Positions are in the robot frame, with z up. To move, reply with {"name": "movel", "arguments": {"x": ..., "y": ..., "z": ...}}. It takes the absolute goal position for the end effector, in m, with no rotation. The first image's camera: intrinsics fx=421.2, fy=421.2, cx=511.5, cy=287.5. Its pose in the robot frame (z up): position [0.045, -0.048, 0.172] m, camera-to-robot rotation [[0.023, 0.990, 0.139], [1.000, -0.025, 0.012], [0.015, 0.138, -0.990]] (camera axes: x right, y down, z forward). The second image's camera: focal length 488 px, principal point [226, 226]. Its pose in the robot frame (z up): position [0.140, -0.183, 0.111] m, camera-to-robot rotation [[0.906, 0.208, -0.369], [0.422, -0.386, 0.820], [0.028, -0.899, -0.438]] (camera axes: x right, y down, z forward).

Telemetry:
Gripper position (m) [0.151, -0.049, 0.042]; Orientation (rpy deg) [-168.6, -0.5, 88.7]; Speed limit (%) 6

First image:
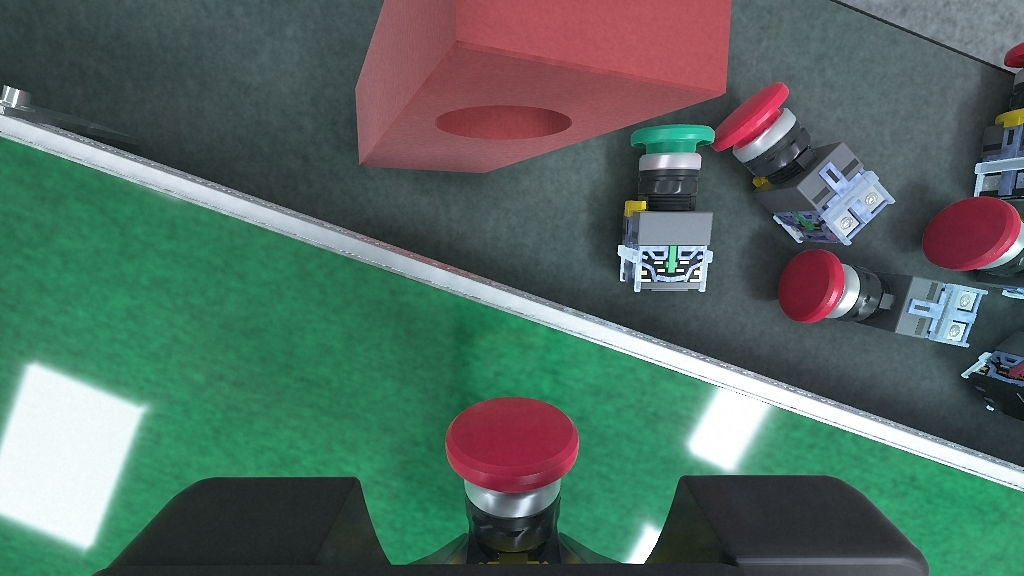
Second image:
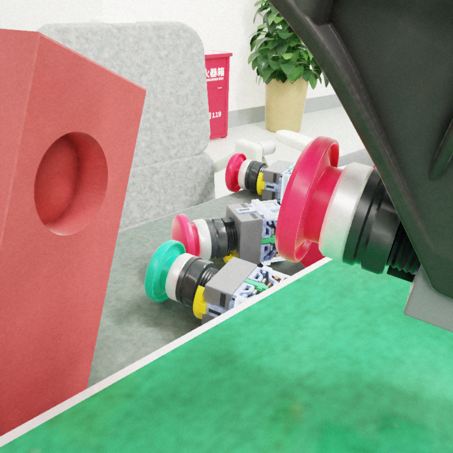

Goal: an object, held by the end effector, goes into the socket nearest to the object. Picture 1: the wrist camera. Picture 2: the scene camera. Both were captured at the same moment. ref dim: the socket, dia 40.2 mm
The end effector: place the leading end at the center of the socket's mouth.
{"name": "movel", "arguments": {"x": 0.064, "y": -0.049, "z": 0.029}}
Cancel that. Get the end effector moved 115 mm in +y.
{"name": "movel", "arguments": {"x": 0.151, "y": 0.066, "z": 0.042}}
